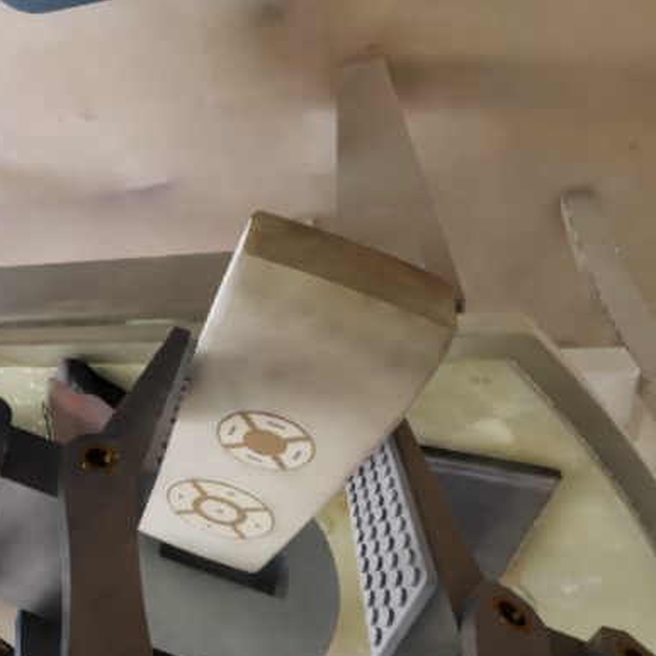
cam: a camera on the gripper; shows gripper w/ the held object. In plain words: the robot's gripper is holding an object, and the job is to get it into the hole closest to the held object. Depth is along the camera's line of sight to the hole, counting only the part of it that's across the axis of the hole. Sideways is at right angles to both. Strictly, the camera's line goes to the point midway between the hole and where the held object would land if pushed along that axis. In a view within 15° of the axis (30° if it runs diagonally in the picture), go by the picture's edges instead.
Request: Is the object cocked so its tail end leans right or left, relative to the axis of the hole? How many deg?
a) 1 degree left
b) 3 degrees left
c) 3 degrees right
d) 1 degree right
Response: c
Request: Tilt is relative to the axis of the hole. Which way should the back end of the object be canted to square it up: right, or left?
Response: It should be canted left.
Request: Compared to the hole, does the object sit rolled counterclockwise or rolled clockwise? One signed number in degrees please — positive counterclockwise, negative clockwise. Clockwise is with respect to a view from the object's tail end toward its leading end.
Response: -1
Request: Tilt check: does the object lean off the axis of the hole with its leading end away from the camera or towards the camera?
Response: Away
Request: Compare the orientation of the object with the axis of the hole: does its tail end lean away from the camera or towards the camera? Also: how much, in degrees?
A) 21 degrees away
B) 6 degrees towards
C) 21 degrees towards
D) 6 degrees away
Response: B
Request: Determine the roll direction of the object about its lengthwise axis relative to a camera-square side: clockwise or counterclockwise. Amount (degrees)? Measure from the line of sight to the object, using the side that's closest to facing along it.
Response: Counterclockwise, 16 degrees
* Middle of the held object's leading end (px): (195, 535)
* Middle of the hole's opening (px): (225, 556)
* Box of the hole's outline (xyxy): [157, 515, 290, 601]
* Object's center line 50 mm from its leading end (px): (236, 466)
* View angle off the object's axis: 26 degrees
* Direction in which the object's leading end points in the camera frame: [-0.26, 0.71, 0.65]
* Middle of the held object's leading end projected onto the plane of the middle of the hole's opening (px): (189, 549)
